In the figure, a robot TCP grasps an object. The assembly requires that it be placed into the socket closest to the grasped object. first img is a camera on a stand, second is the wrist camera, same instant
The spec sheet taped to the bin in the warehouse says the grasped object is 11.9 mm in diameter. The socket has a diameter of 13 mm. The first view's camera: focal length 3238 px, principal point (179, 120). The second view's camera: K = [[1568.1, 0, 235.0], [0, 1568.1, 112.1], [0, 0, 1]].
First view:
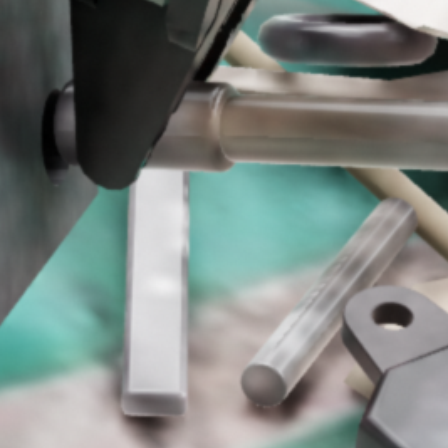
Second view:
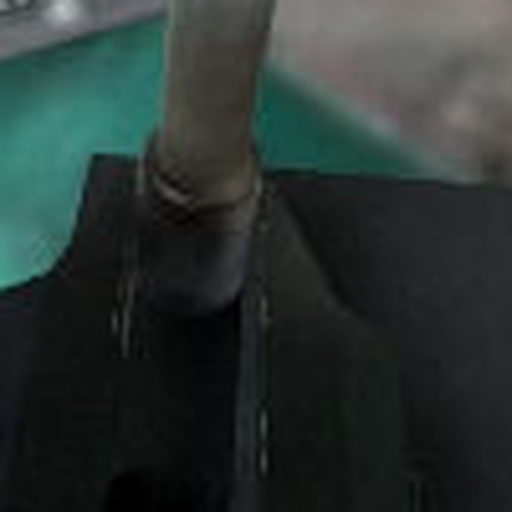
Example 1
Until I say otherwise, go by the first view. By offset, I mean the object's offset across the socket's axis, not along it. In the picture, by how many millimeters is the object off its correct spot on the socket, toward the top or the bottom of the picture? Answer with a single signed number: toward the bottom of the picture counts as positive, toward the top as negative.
-2.1 mm
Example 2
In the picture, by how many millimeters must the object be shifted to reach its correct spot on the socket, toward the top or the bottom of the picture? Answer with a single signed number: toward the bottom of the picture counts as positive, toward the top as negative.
+2.1 mm
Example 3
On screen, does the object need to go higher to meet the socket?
No
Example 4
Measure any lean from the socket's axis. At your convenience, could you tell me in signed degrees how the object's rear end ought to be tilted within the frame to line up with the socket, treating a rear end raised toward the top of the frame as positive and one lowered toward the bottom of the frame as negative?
+3°
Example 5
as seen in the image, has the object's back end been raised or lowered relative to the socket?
it's been lowered.
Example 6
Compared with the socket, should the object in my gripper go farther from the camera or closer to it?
It should go farther from the camera.
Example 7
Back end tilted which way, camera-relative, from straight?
Toward the camera.
